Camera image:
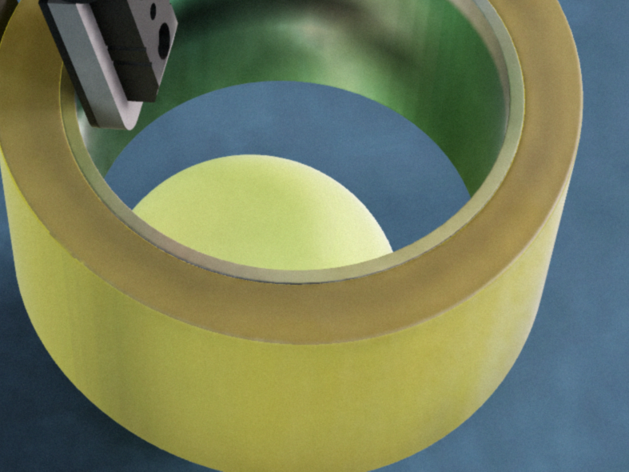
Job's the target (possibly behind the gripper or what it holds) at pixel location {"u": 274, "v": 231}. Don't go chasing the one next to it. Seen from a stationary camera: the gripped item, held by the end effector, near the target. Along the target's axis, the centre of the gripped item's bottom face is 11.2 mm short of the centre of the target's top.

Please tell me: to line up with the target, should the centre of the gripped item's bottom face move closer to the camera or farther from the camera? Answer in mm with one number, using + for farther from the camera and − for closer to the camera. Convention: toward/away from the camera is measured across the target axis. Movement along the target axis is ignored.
7
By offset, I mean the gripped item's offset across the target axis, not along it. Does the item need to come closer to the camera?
No.
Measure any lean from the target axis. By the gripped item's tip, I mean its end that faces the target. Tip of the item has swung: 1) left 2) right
2
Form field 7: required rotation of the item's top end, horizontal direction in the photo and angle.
Right, 8°
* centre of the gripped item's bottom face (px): [285, 236]
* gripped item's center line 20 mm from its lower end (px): [288, 178]
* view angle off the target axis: 32 degrees
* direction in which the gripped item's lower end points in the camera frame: [-0.01, 0.57, 0.82]
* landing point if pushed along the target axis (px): [275, 265]
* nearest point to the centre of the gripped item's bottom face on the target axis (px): [283, 202]
